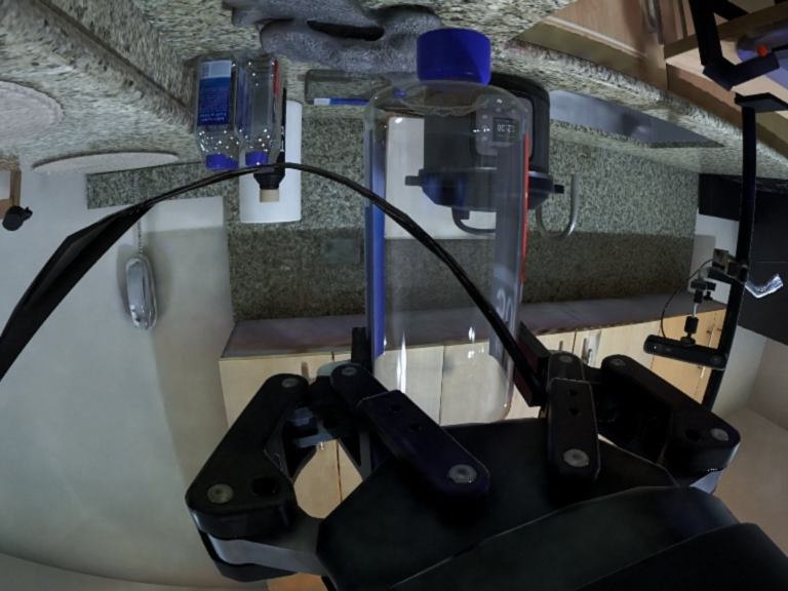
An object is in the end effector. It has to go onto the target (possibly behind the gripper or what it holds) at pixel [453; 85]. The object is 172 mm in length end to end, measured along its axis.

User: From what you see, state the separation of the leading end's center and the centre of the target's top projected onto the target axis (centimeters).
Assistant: 0.63

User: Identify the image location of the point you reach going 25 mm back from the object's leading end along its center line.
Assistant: [444, 155]

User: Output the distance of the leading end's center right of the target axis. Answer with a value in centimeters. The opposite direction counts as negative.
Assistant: -0.40

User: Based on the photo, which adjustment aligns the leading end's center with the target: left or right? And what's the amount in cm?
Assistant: 0.40 cm right

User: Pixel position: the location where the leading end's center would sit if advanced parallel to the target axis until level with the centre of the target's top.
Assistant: [444, 80]

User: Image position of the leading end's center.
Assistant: [443, 95]

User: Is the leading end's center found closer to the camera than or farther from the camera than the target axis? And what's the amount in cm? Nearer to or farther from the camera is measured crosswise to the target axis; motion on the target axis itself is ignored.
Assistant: 0.58 cm closer

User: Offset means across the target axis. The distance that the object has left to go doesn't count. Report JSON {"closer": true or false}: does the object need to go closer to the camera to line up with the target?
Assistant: {"closer": false}

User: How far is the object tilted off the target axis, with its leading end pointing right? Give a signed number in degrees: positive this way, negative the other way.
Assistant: -1
